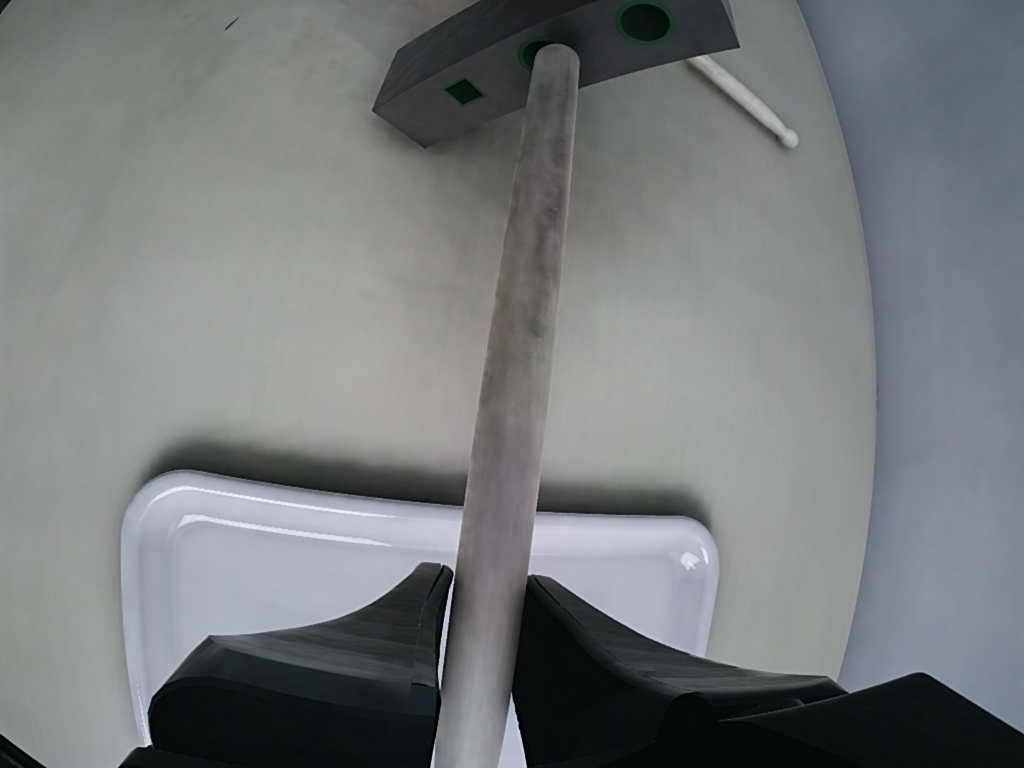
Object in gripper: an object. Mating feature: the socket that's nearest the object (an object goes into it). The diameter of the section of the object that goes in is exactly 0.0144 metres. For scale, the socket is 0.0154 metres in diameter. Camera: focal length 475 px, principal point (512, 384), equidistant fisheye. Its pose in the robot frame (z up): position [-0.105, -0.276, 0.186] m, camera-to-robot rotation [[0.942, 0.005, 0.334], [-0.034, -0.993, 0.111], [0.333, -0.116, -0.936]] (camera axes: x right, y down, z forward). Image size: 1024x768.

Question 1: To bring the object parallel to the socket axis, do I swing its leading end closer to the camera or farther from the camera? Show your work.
Leading end at (557, 57)
50 mm back along its center line: (544, 164)
If it were straight, that would be at (539, 173)
The difference has a component of 9.2 px closer to the camera
At about 2.15 px/mm, that's 9.2 / 2.15 = 4.3 mm
Its tail end leans asin(4.3 / 50) = 5° that way, so its leading end points farther from the camera
Answer: closer
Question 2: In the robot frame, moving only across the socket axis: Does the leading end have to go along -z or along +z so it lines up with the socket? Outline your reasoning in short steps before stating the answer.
Move right ≈ -4.2 mm, along [0.94, -0.18, 0.28]
Move farther from the camera ≈ 6.2 mm, along [0.28, -0.05, -0.96]
z: -4.2 × 0.28 + 6.2 × -0.96 = -7.1 mm
Answer: -z
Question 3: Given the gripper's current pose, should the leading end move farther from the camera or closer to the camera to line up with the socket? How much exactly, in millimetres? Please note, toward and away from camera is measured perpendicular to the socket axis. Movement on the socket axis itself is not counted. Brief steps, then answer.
Leading end at (557, 57), socket at (545, 57)
Gap along the axis ≈ 6.5 mm
Pushed straight in, it lands at (559, 46)
Its miss has a component of 13.1 px closer to the camera
Scale that way ≈ 2.11 px/mm
Offset = 13.1 / 2.11 = 6.2 mm
Answer: farther, 6.2 mm
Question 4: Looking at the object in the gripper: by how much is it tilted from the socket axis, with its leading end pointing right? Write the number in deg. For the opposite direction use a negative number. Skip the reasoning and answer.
-1
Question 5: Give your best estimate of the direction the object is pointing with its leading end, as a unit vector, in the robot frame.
[0.20, 0.98, -0.09]
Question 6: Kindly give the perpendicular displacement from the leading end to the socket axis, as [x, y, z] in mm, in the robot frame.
[-2.2, 0.4, -7.1]
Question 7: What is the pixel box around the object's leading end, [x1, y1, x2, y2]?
[536, 41, 578, 73]
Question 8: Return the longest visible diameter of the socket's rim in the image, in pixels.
45 px
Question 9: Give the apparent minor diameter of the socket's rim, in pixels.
32 px
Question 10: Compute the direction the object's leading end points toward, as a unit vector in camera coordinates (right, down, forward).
[0.13, -0.96, 0.26]
